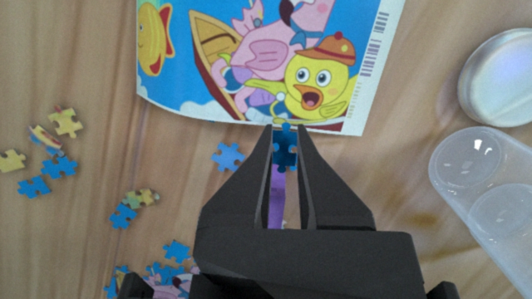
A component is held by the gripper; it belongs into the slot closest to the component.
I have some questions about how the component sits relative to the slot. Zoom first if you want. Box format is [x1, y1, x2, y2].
[210, 90, 340, 220]
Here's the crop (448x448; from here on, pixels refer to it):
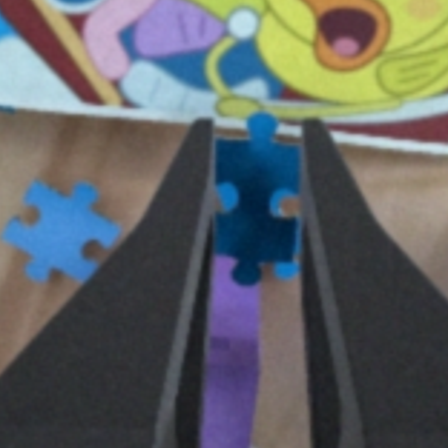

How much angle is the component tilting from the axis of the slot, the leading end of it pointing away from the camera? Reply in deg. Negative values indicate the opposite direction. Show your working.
Leading end at x=245, y=284
30 mm back along its center line: x=263, y=111
If it were straight, that would be at x=266, y=118
The difference has a component of 9.1 px further from the camera
At about 2.05 px/mm, that's 9.1 / 2.05 = 4.4 mm
Its back end leans asin(4.4 / 30) = 8° that way, so its leading end points nearer to the camera
Final answer: -8

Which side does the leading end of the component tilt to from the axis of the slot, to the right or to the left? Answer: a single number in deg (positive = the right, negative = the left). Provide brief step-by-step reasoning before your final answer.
Leading end at x=245, y=284
30 mm back along its center line: x=263, y=111
If it were straight, that would be at x=266, y=118
The difference has a component of 2.8 px to the left
At about 6.29 px/mm, that's 2.8 / 6.29 = 0.4 mm
Its back end leans asin(0.4 / 30) = 1° that way, so its leading end points to the right
Final answer: 1

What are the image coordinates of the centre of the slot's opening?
x=180, y=339

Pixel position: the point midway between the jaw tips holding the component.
x=257, y=144

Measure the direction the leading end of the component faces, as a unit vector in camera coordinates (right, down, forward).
[-0.09, 0.96, 0.27]

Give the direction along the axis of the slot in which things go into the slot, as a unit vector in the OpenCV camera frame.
[-0.09, 0.91, 0.41]

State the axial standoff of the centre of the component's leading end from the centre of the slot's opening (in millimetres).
12.1

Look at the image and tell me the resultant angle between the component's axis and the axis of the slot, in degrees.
9

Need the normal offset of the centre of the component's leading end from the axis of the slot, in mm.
9.8
